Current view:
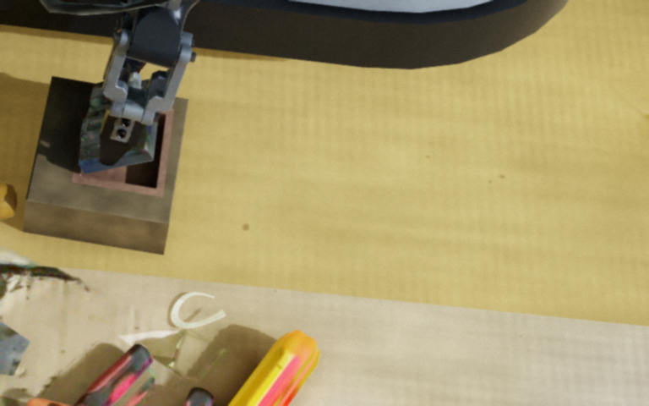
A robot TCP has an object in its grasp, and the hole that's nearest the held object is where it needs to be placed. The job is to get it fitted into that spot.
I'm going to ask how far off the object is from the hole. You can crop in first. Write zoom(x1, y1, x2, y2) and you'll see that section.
zoom(40, 50, 230, 240)
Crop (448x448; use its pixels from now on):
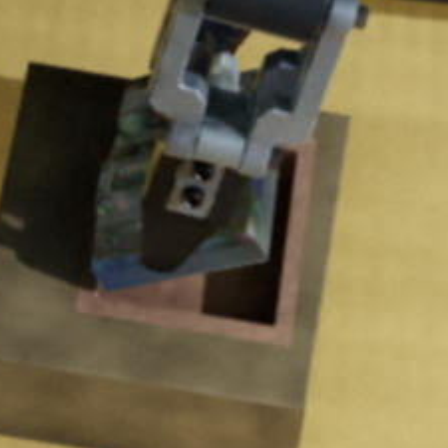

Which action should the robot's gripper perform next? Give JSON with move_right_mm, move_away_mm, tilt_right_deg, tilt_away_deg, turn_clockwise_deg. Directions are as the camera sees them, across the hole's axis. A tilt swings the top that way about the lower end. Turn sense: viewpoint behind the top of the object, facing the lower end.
{"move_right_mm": 0.3, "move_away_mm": 0.2, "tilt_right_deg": 31, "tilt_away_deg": -1, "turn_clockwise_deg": 1}

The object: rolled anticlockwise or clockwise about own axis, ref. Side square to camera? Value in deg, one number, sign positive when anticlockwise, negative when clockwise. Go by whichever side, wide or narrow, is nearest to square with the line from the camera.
-33

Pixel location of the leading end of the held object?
(200, 191)

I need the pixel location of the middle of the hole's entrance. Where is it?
(198, 222)

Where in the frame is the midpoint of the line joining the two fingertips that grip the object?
(169, 183)

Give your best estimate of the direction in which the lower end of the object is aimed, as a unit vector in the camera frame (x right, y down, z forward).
[0.36, 0.59, 0.72]

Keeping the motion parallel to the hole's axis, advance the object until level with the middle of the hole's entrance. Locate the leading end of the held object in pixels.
(196, 222)

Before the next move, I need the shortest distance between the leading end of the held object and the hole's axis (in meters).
0.0004
